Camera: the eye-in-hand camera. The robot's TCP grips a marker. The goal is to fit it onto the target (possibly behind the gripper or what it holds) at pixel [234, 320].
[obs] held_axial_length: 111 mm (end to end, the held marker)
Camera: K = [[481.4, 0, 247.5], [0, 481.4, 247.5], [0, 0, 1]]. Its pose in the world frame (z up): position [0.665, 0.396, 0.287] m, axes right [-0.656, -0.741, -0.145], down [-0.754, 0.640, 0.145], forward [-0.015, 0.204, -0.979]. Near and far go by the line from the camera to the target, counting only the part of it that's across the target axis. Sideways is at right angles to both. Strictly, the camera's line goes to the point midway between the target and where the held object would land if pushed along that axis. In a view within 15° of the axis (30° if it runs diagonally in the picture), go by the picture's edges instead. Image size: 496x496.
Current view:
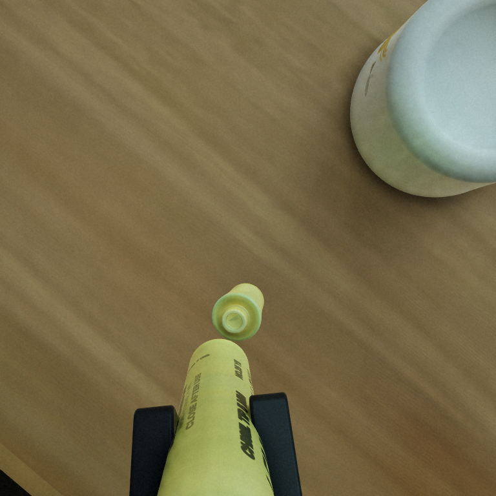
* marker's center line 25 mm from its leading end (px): x=218, y=392
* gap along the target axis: 28 mm
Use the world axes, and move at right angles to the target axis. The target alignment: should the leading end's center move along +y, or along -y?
-y
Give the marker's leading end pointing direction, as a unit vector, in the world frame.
[0.02, 0.24, -0.97]
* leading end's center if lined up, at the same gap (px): x=218, y=347
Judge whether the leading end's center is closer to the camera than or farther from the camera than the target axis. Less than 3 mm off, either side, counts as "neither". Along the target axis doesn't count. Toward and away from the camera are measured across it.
farther
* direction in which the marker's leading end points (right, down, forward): [-0.05, 0.00, 1.00]
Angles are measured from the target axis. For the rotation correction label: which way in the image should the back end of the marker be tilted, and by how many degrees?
Left, 6°
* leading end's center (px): x=219, y=367
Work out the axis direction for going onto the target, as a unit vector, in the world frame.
[0.00, 0.00, -1.00]
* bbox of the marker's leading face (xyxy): [189, 337, 248, 397]
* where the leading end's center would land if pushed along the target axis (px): x=234, y=337
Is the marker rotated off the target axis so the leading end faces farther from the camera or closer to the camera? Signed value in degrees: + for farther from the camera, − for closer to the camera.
+13
